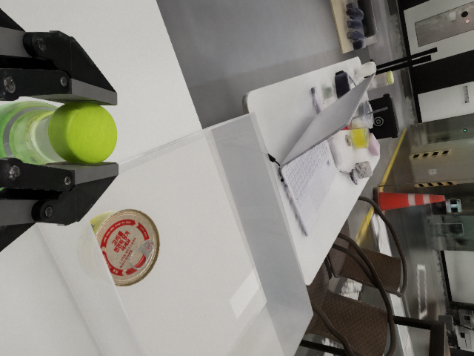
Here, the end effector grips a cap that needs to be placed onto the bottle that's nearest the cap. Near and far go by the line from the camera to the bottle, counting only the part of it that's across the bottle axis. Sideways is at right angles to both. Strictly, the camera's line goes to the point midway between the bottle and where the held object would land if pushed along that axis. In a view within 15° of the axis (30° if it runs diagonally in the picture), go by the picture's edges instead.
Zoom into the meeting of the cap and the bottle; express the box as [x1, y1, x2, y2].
[10, 80, 130, 200]
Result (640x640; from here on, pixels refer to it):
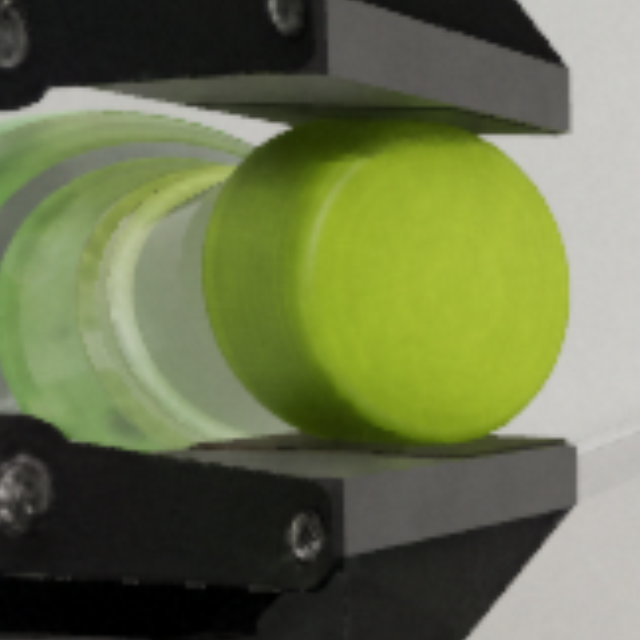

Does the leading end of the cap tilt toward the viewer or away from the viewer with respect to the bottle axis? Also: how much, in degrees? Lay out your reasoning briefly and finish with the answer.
Leading end at (359, 283)
10 mm back along its center line: (433, 285)
If it were straight, that would be at (412, 262)
The difference has a component of 9.6 px away from the viewer
At about 10.18 px/mm, that's 9.6 / 10.18 = 0.9 mm
Its tail end leans asin(0.9 / 10) = 5° that way, so its leading end points toward the viewer
Answer: toward, 5 degrees

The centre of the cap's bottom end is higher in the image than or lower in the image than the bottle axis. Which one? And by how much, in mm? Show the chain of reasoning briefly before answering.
Leading end at (359, 283), bottle at (327, 291)
Gap along the axis ≈ 6.5 mm
Pushed straight on, it lands at (327, 296)
Its miss has a component of 5.2 px toward the bottom of the picture
Scale that way ≈ 11.08 px/mm
Offset = 5.2 / 11.08 = 0.5 mm
Answer: lower, 0.5 mm

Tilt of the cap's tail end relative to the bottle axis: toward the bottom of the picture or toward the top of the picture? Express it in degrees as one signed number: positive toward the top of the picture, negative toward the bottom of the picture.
-15

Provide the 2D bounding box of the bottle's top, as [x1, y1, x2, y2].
[179, 158, 457, 423]

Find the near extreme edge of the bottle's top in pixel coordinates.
(199, 343)

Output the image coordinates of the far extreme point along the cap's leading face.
(481, 228)

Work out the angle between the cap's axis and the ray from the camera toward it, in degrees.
37 degrees

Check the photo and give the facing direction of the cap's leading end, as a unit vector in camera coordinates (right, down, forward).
[-0.90, -0.08, 0.43]

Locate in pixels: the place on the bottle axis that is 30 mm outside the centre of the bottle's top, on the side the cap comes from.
(490, 223)
